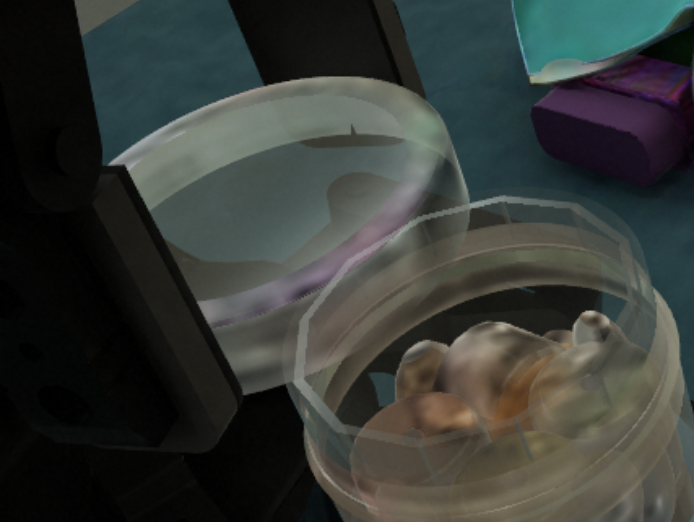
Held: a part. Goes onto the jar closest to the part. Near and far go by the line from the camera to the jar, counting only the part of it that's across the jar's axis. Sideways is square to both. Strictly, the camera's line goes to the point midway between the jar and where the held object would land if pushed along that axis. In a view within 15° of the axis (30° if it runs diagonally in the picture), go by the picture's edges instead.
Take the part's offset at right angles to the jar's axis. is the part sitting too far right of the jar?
no
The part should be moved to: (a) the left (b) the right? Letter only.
b
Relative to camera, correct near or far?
Near
